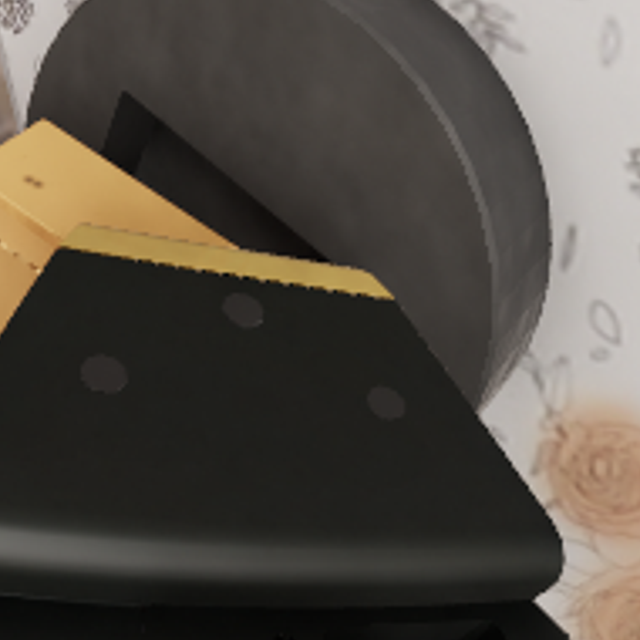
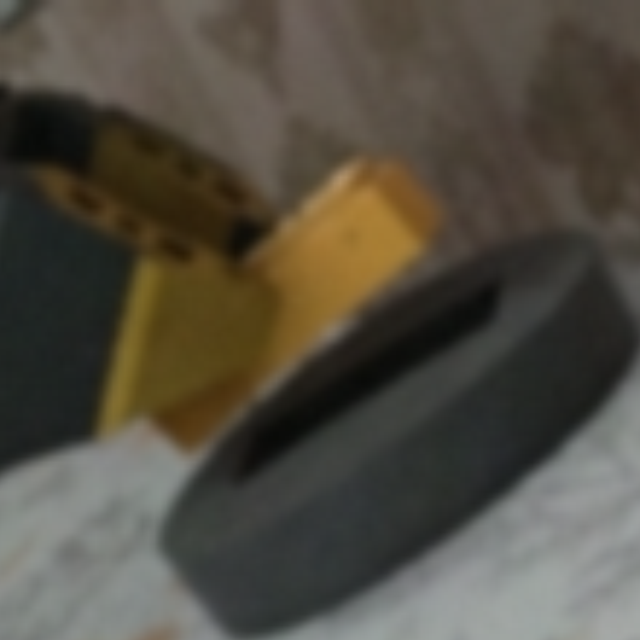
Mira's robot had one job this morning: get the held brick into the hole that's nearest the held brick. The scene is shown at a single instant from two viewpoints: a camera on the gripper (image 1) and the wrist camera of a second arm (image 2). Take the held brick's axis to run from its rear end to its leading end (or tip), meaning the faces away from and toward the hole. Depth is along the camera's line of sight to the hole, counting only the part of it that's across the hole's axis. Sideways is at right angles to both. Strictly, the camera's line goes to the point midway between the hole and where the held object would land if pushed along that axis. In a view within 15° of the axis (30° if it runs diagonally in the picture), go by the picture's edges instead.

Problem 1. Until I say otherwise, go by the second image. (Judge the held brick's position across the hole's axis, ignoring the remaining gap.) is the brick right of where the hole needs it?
no

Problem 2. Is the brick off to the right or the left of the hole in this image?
The left

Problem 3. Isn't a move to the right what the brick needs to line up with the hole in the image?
Yes

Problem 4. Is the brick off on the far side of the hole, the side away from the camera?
No

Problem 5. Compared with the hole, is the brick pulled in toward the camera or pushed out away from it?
Pulled in

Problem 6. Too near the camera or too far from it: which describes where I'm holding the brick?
Too near the camera.

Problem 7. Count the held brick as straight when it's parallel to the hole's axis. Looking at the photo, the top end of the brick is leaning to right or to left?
left

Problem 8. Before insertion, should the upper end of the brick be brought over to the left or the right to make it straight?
right

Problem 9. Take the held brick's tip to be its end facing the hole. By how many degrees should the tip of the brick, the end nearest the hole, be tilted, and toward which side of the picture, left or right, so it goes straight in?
8.7° to the left
